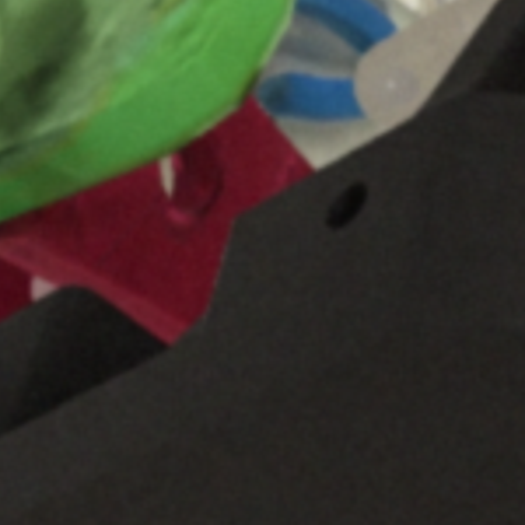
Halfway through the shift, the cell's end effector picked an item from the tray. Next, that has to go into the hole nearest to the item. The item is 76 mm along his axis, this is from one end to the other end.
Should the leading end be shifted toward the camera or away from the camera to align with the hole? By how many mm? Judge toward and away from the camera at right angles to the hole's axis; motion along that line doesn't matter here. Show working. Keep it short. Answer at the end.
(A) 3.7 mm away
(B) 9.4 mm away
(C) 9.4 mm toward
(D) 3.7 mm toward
Leading end at [367, 101], hole at [193, 164]
Gap along the axis ≈ 37.0 mm
Pushed straight in, it lands at [142, 144]
Its miss has a component of 46.5 px toward the camera
Scale that way ≈ 4.96 px/mm
Offset = 46.5 / 4.96 = 9.4 mm
=> B
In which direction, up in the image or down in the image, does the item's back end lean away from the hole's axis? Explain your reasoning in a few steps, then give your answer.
Leading end at [367, 101]
10 mm back along its center line: [426, 67]
If it were straight, that would be at [434, 88]
The difference has a component of 21.3 px up in the image
At about 8.38 px/mm, that's 21.3 / 8.38 = 2.5 mm
Its back end leans asin(2.5 / 10) = 14° that way, so its leading end points down in the image
=> up
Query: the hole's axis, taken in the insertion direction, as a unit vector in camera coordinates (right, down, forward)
[-0.85, 0.21, 0.49]
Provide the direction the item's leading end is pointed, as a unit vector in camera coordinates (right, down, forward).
[-0.75, 0.46, 0.48]
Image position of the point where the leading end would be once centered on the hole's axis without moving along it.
[413, 123]
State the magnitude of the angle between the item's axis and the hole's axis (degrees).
15 deg
